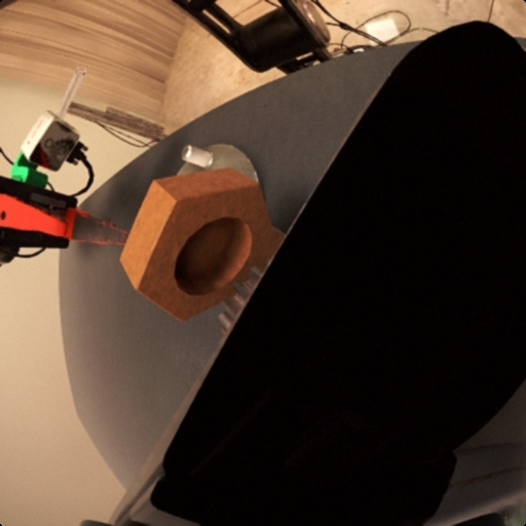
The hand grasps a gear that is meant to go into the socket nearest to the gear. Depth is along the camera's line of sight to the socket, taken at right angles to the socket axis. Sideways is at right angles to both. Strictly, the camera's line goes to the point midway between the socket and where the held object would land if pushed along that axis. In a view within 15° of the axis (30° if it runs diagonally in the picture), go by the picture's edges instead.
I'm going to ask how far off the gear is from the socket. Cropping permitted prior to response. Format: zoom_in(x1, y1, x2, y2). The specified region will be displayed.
zoom_in(110, 140, 330, 360)
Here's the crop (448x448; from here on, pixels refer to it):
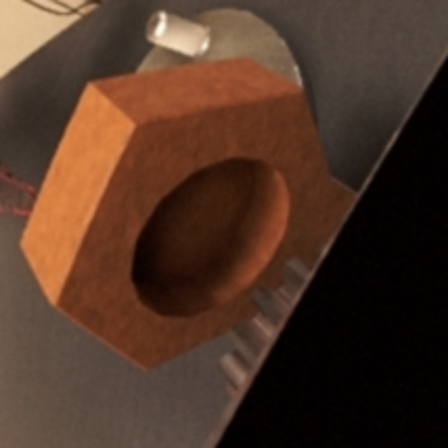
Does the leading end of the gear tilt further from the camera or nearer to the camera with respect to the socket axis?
Further
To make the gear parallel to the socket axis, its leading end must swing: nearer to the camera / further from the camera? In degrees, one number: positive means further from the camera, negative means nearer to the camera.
-4.6
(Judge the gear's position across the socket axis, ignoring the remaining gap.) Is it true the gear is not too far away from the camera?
No
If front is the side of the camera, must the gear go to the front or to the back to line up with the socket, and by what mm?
To the front, 6.1 mm.
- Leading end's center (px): [304, 325]
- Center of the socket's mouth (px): [216, 243]
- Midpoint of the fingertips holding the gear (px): [361, 363]
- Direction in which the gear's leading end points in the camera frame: [-0.62, -0.52, 0.58]
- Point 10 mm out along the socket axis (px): [241, 268]
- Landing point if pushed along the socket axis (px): [229, 253]
